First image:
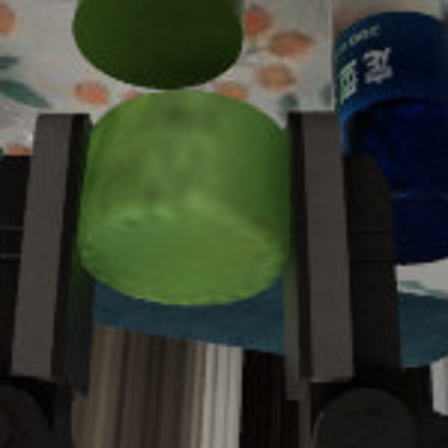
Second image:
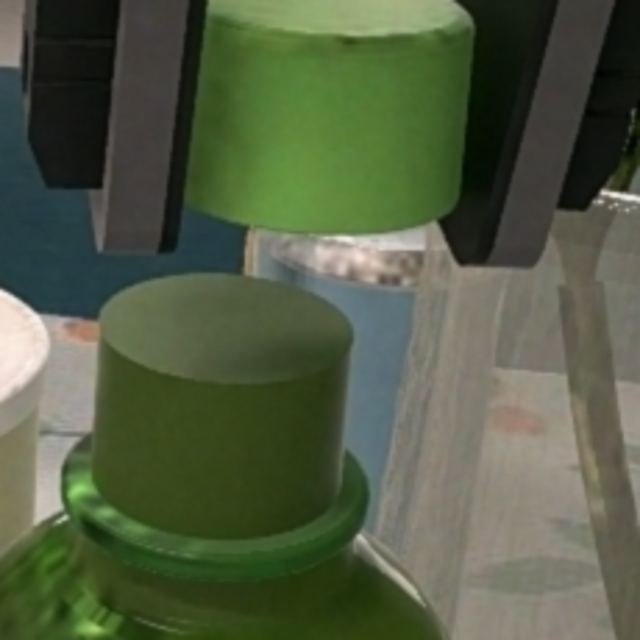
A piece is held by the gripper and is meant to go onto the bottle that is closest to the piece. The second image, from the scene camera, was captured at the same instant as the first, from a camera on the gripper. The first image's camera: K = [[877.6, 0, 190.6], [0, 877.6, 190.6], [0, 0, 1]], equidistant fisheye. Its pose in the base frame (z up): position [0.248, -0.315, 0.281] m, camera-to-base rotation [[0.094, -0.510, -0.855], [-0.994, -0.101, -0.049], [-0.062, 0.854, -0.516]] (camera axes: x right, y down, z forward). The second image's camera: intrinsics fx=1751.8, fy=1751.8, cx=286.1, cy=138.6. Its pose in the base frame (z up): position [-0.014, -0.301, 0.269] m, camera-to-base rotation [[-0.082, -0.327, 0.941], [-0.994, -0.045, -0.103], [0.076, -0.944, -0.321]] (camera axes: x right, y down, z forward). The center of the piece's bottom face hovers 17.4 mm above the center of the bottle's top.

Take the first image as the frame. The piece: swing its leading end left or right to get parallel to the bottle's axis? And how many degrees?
Right, 0.1 deg
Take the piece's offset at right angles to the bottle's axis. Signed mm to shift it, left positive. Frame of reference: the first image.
6.3 mm
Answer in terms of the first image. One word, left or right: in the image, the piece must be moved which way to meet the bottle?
left
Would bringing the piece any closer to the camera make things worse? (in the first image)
No
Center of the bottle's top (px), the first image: [157, 36]
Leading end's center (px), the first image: [189, 152]
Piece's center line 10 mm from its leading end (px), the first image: [185, 212]
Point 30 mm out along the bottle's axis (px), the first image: [138, 208]
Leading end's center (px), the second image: [307, 182]
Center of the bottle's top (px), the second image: [227, 324]
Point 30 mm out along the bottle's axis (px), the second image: [247, 40]
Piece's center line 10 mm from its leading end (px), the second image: [315, 82]
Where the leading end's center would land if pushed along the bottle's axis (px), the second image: [293, 345]
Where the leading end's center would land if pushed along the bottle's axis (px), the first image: [196, 60]
